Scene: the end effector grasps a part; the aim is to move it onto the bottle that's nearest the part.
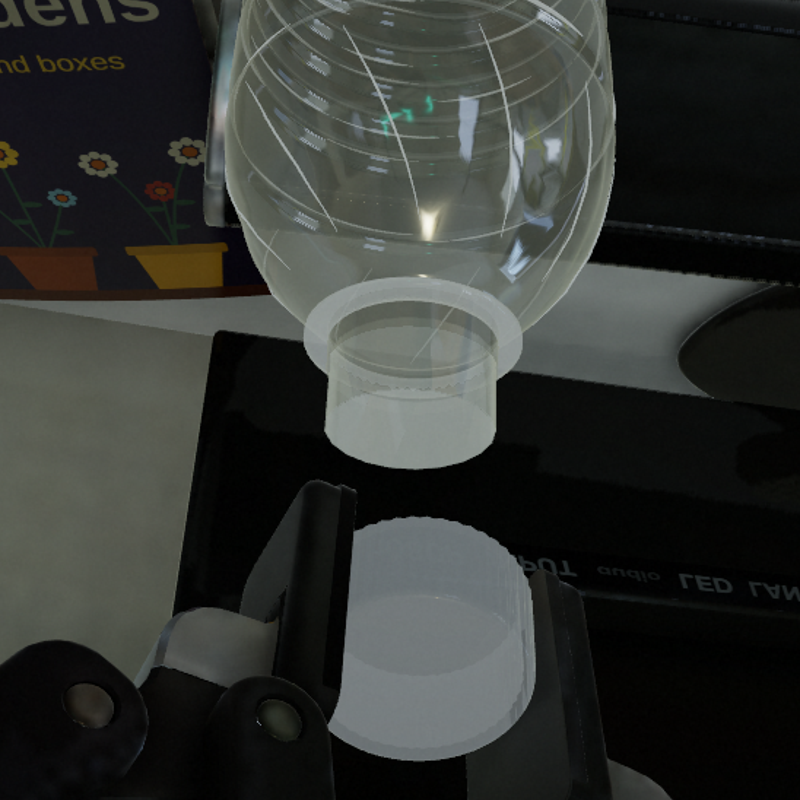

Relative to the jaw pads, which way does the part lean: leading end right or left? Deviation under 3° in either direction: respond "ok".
ok

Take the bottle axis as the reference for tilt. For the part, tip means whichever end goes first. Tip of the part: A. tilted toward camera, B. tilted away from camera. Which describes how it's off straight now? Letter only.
B

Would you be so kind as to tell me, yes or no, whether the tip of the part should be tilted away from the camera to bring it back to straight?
No

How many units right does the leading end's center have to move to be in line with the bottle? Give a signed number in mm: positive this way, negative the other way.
-2

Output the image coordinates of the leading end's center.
(419, 604)

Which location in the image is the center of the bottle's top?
(410, 431)

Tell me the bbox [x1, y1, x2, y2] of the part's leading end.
[306, 515, 531, 685]

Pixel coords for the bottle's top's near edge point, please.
(411, 388)

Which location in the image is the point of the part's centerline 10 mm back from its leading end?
(417, 661)

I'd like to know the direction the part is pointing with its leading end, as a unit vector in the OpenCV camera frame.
[0.01, -0.48, 0.88]

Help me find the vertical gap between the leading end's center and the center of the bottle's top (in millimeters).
25

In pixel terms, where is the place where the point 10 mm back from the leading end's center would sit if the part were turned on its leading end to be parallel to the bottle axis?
(417, 681)

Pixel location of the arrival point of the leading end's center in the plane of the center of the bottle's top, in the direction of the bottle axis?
(424, 434)
